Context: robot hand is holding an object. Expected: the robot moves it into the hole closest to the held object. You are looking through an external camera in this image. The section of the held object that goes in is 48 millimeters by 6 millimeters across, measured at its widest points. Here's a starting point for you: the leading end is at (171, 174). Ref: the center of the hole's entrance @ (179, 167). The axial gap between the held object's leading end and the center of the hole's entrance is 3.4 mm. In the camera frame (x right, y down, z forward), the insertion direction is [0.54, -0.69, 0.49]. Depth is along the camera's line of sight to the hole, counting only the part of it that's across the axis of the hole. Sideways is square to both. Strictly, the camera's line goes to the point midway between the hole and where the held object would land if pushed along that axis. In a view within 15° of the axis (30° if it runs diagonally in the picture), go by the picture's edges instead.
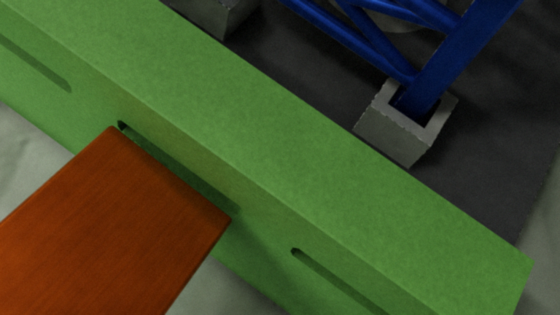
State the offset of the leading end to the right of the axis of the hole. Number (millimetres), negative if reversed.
0
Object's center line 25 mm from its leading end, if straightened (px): (117, 234)
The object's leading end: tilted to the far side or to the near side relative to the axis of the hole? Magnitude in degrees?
14° to the far side
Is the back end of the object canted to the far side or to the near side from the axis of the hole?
Near side
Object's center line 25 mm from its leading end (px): (122, 228)
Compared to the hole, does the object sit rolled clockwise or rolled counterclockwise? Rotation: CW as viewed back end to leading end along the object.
Clockwise
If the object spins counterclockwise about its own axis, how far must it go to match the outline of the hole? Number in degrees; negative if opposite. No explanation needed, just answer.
8
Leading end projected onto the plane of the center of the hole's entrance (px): (178, 166)
